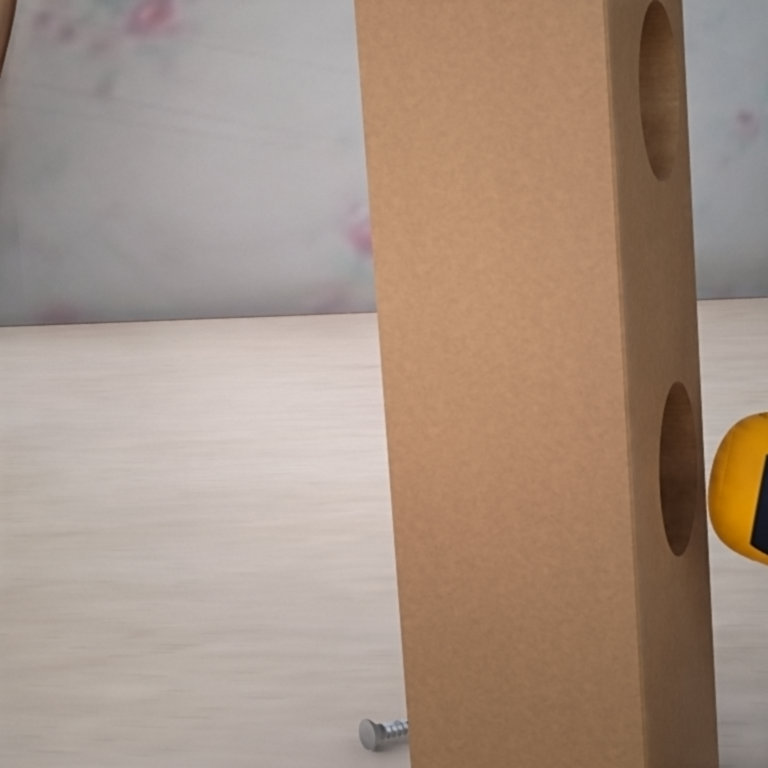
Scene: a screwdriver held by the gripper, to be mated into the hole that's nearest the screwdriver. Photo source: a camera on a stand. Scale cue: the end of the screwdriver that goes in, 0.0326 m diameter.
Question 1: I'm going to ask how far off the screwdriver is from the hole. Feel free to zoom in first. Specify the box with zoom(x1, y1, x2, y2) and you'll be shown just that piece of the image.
zoom(428, 320, 768, 660)
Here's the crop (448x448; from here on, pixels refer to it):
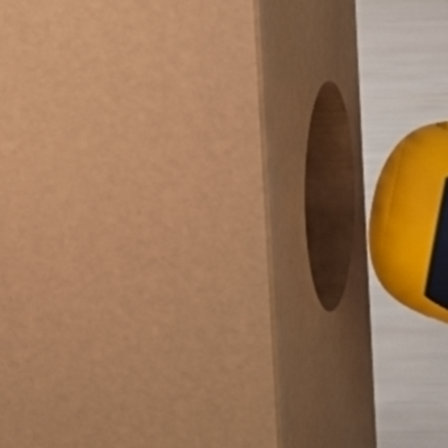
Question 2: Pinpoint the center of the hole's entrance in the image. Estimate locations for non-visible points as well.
(330, 196)
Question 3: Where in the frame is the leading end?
(372, 204)
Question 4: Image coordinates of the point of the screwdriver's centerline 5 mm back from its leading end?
(406, 211)
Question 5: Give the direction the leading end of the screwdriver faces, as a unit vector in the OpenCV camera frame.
[-0.96, -0.18, 0.21]
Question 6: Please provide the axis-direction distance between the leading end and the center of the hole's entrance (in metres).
0.0067
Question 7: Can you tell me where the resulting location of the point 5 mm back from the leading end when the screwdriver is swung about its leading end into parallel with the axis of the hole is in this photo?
(406, 204)
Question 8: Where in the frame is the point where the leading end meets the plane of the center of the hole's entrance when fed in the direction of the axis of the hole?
(327, 204)
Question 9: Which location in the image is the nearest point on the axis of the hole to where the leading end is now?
(375, 196)
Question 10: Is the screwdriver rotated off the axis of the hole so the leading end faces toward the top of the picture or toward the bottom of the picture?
up
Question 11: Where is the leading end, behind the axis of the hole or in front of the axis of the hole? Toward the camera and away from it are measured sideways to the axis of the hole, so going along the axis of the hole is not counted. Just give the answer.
in front
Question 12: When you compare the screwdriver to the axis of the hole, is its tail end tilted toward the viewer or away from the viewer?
away
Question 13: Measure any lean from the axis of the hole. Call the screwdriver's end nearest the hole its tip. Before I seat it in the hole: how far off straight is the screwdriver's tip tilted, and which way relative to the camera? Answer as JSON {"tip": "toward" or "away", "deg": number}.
{"tip": "toward", "deg": 9}
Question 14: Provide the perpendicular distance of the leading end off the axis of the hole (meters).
0.0026
